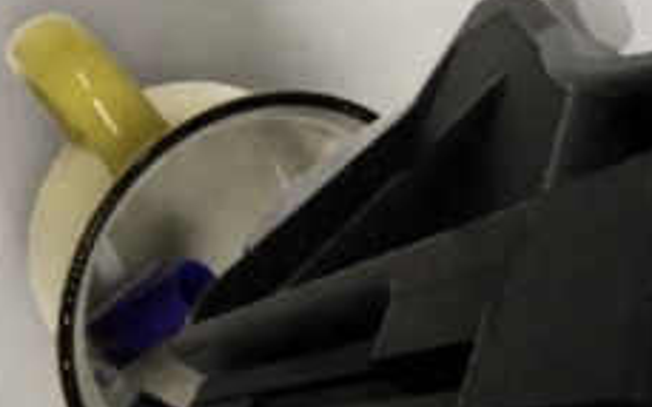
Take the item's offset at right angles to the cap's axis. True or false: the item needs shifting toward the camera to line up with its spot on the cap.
False
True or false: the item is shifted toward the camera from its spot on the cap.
True
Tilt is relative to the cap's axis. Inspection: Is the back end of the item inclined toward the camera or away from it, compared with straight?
The back end is inclined 14.9° toward the camera.
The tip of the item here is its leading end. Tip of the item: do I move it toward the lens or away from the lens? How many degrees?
Toward the lens, 14.9°
